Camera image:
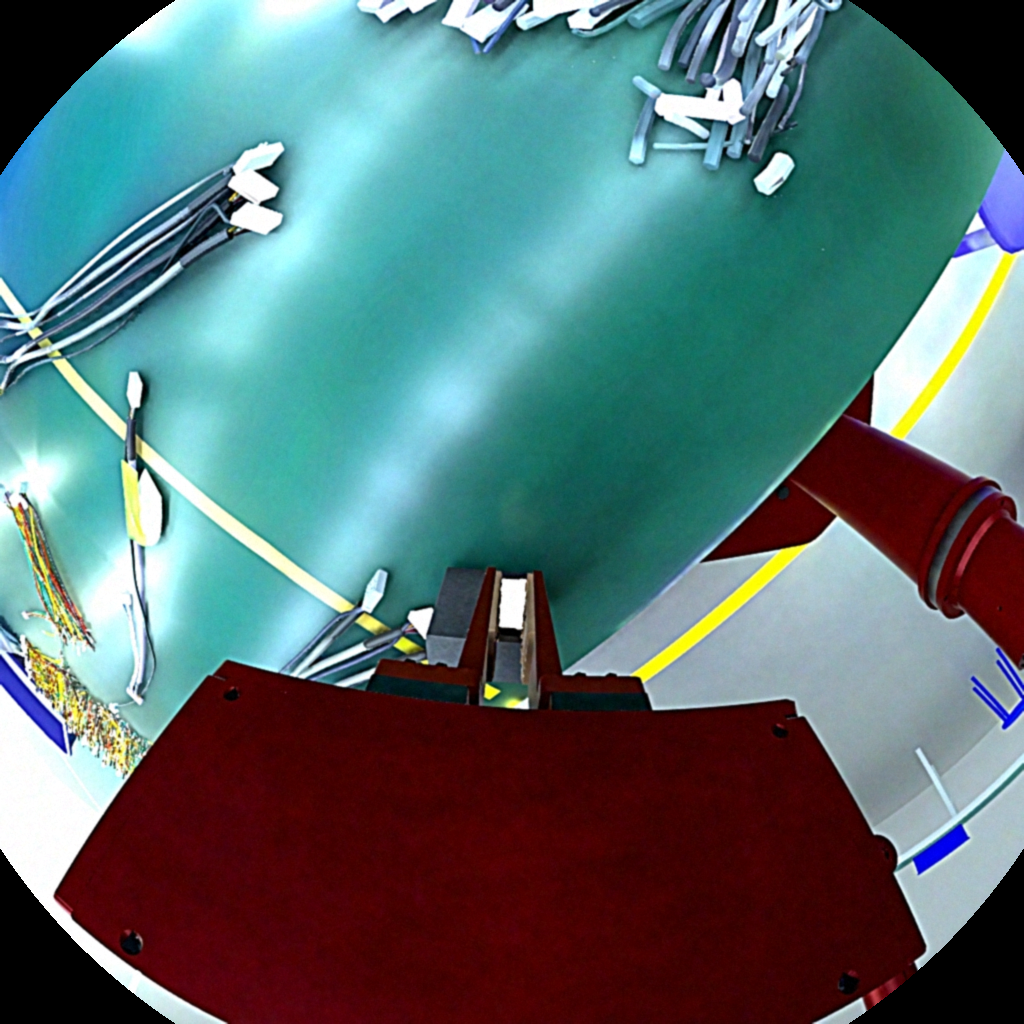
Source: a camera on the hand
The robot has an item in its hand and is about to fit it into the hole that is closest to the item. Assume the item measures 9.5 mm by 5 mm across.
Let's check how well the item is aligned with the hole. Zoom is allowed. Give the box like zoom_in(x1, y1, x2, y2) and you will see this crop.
zoom_in(460, 560, 560, 660)
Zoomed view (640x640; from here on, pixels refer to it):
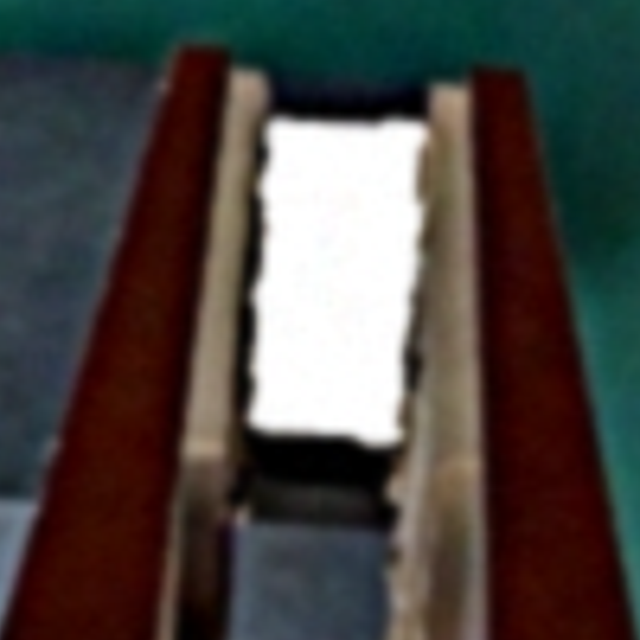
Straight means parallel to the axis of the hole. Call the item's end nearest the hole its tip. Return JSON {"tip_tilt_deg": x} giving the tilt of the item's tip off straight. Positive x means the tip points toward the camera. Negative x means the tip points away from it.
{"tip_tilt_deg": 4}
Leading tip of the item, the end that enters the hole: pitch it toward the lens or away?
Away
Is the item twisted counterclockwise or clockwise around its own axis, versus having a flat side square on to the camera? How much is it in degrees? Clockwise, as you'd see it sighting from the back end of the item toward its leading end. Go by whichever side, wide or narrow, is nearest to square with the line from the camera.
2° counterclockwise
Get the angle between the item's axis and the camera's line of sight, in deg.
54
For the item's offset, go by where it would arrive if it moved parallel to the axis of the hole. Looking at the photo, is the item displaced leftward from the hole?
Yes
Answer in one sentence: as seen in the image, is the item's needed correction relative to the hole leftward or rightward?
Its needed correction is rightward.
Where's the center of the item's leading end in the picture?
(322, 415)
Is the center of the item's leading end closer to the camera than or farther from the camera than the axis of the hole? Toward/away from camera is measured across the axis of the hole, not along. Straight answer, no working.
Farther
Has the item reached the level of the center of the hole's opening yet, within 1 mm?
Yes
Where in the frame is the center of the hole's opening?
(353, 447)
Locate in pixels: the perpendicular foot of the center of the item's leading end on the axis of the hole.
(353, 439)
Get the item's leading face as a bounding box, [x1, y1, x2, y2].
[245, 387, 397, 444]
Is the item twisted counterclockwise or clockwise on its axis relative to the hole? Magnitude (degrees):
1° counterclockwise
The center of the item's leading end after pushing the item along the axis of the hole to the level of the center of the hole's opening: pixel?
(321, 423)
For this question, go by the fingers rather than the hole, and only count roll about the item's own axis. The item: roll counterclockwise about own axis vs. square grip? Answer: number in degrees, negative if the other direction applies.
1
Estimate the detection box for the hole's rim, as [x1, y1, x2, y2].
[252, 401, 450, 494]
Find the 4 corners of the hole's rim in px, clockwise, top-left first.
(260, 401), (450, 414), (448, 494), (252, 480)
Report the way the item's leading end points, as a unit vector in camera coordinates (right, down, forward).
[-0.07, 0.93, 0.36]
